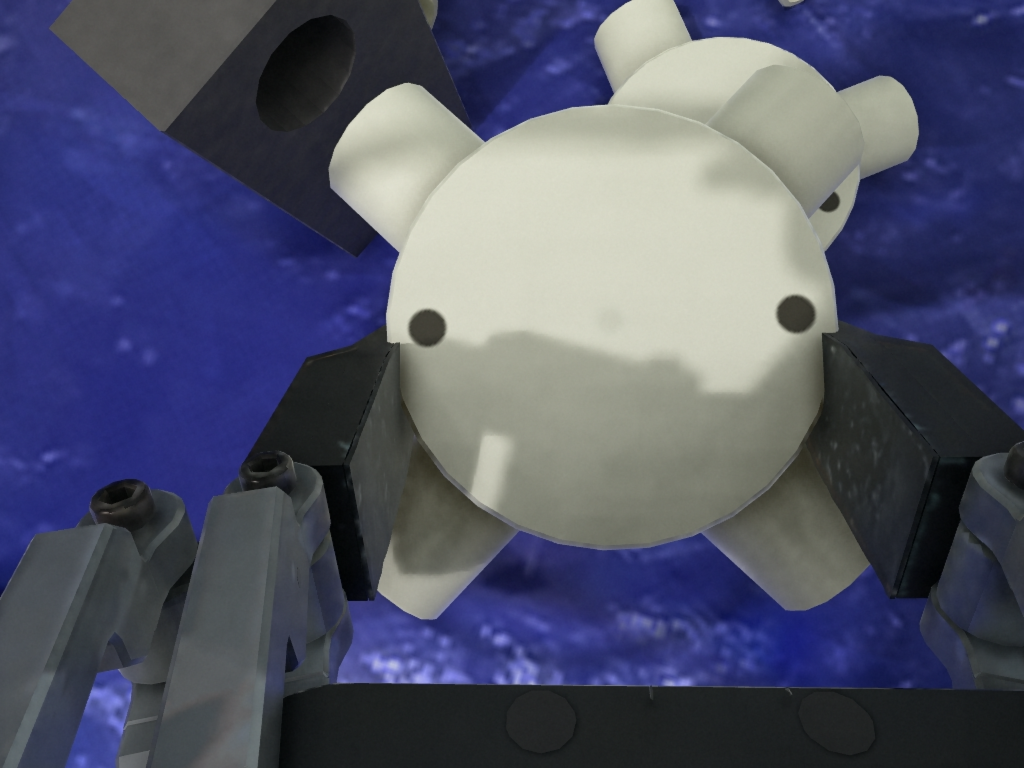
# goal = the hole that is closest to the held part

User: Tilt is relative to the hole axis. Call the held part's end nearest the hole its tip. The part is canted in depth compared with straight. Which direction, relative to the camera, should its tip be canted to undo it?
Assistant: Away from the camera

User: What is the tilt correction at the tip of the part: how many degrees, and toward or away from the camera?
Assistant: 2° away from the camera

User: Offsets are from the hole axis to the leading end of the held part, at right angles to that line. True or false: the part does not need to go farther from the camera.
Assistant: False

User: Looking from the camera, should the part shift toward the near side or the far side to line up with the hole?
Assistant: Far side

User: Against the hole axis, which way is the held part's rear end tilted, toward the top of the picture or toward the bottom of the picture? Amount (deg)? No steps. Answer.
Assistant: down, 1°
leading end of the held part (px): (377, 139)
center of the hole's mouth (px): (308, 76)
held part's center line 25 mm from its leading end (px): (476, 230)
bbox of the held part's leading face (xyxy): [326, 80, 424, 192]
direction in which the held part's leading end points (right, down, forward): [-0.73, -0.68, 0.08]
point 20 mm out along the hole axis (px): (381, 140)
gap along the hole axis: 22.9 mm
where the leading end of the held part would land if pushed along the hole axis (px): (289, 61)
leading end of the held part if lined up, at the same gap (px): (391, 150)
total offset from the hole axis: 7.4 mm
